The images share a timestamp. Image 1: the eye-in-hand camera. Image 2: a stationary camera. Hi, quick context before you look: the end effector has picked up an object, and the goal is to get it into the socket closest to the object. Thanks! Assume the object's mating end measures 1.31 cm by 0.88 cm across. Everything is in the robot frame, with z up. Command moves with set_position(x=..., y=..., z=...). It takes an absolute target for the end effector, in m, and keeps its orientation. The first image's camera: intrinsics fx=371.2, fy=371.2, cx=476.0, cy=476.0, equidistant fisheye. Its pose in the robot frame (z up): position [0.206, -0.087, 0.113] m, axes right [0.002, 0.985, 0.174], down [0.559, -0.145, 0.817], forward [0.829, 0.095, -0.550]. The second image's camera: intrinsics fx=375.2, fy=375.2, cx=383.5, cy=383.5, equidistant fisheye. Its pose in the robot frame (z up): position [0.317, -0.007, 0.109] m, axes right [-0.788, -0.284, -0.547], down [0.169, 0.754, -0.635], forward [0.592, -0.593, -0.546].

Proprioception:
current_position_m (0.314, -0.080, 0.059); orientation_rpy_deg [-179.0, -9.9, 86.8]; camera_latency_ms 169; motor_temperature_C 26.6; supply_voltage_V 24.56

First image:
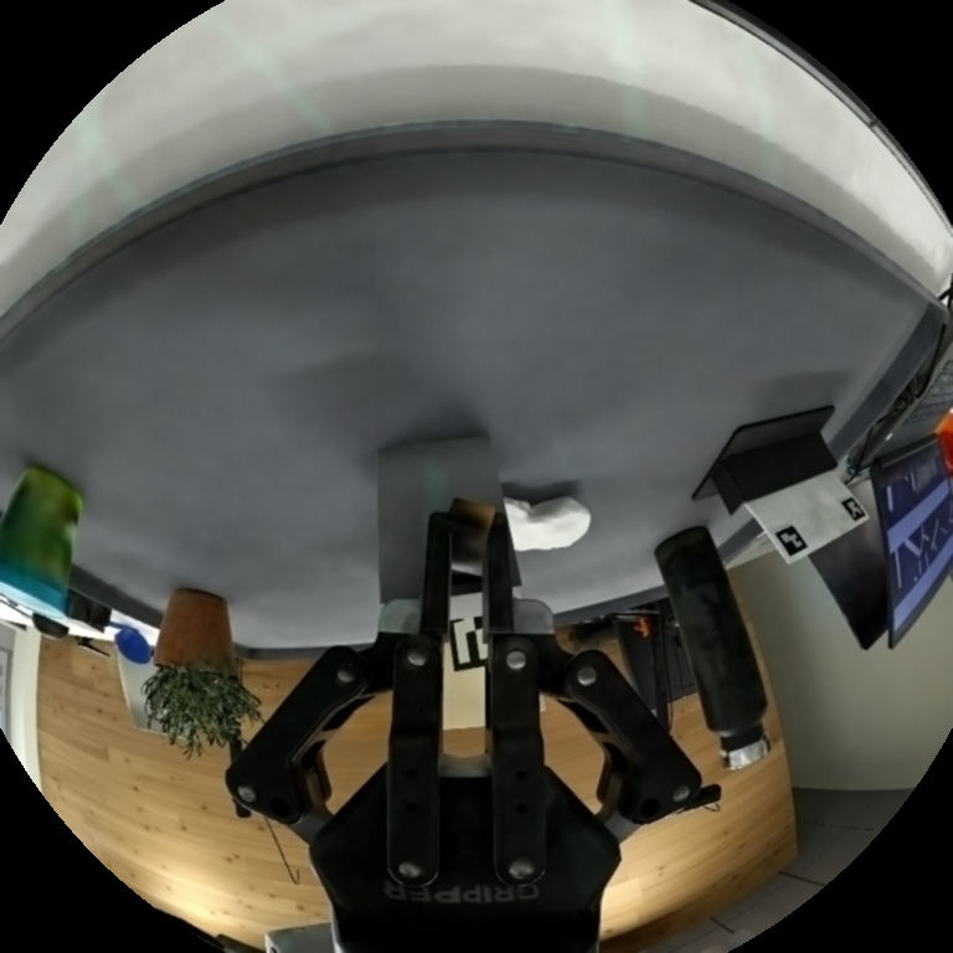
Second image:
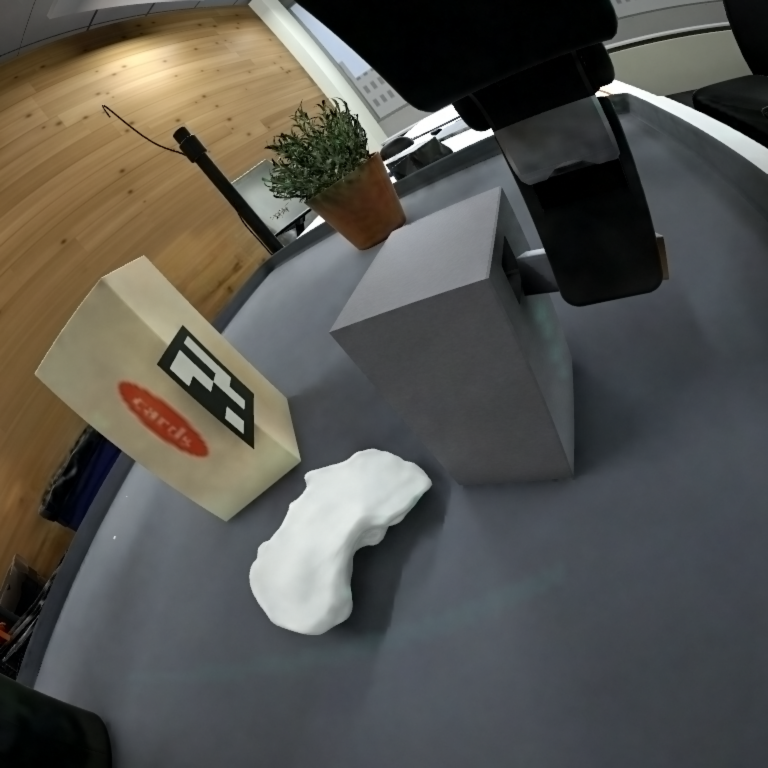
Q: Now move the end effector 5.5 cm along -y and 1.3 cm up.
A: set_position(x=0.314, y=-0.135, z=0.072)
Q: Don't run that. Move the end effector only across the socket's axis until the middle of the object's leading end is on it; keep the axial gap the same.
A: set_position(x=0.314, y=-0.080, z=0.061)
